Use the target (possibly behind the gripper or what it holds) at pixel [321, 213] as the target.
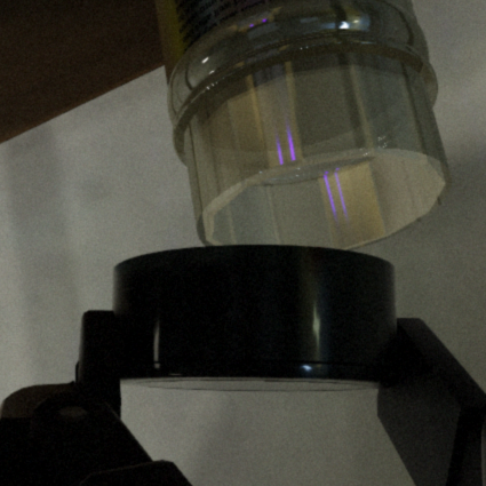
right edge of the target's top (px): (445, 188)
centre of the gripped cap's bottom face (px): (250, 272)

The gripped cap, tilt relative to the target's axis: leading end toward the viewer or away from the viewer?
toward

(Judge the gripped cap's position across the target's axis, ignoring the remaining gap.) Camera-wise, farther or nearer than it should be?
Nearer

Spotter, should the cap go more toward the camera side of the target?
No
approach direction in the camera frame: [-0.11, -0.93, 0.36]

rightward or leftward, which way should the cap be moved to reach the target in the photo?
rightward
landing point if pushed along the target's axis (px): (241, 220)
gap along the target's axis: 11.3 mm
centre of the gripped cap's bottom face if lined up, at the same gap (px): (332, 264)
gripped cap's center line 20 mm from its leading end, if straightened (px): (267, 370)
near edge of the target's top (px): (316, 158)

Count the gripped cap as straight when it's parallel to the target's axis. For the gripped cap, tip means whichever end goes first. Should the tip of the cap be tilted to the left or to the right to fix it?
The tip should be tilted to the left.

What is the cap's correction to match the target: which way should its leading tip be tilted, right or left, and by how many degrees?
Left, 9.8 degrees
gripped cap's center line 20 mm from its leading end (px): (250, 374)
